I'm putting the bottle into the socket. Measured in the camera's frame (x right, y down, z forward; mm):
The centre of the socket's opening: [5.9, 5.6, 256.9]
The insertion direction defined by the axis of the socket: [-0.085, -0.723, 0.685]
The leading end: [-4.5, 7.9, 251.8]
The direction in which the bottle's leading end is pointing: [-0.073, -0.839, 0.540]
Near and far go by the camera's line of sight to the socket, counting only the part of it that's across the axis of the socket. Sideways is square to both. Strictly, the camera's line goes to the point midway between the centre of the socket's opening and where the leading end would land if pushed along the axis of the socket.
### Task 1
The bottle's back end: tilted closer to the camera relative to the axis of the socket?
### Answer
No
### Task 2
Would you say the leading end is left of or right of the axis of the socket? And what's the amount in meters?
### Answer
Left, 0.0106 m
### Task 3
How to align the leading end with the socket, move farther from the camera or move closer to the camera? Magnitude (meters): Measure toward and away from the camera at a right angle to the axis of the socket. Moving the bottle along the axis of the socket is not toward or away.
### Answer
Farther, 0.0030 m
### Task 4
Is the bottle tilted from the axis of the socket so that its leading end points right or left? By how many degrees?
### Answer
Right, 2 degrees
